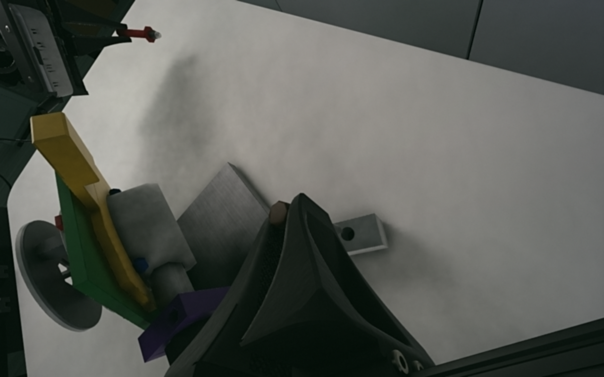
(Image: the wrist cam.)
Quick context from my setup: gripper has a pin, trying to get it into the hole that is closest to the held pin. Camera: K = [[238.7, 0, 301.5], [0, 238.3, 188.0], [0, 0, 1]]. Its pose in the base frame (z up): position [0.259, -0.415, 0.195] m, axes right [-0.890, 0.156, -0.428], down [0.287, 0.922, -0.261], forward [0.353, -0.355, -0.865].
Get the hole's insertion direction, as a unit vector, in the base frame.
[0.00, 0.00, -1.00]

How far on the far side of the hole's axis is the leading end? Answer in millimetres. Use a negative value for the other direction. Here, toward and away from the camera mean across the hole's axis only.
+1.6

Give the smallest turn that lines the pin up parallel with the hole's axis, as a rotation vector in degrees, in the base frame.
[-4, -12, 0]

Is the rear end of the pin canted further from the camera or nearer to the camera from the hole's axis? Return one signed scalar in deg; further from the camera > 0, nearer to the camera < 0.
+12

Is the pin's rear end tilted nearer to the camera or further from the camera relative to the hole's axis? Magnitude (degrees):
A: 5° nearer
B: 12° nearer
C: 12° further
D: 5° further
C

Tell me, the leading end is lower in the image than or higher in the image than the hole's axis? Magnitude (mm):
Higher, 0.2 mm

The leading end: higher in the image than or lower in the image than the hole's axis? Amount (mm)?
Higher, 0.2 mm

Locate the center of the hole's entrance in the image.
[347, 233]

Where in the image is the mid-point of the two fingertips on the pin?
[295, 215]

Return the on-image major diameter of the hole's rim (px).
14 px

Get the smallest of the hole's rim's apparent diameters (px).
14 px

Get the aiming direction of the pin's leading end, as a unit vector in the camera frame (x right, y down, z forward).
[0.61, 0.27, 0.75]

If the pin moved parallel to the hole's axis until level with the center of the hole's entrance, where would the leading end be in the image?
[345, 232]

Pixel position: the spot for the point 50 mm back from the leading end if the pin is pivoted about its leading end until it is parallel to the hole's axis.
[310, 219]

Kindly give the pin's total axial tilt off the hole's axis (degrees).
12°
